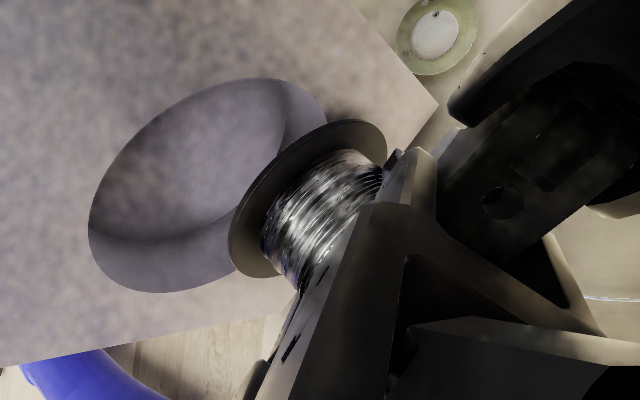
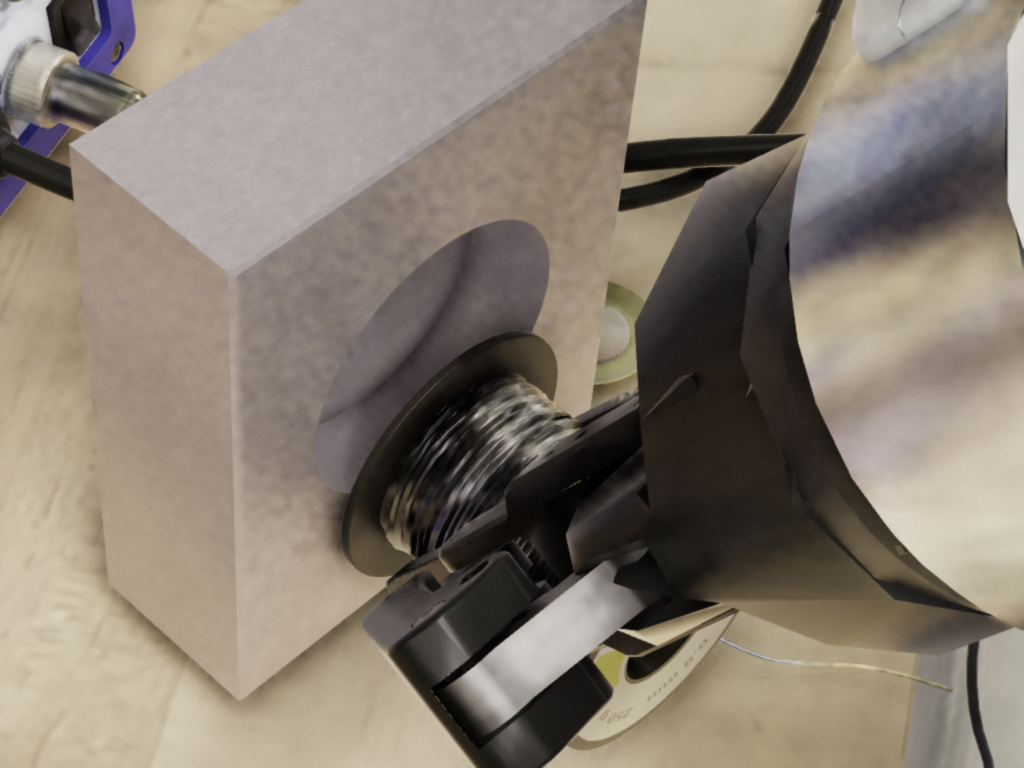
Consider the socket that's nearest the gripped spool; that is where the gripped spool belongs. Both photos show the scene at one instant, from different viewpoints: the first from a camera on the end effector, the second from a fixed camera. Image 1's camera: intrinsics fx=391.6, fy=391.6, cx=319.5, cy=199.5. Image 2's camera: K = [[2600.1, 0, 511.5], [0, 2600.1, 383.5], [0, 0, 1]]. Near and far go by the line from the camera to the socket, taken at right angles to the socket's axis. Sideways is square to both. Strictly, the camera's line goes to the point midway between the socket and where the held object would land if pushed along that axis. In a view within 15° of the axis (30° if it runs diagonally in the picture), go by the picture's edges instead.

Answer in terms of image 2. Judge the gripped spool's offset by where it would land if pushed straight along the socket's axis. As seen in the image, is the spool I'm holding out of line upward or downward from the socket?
downward
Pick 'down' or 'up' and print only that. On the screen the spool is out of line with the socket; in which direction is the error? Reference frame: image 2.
down
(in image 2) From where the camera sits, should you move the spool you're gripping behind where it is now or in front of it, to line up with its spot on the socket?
In front
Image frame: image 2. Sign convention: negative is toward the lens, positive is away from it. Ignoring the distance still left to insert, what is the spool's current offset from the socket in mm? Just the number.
26.5
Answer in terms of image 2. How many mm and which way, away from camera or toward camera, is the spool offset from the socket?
26.5 mm away from the camera.
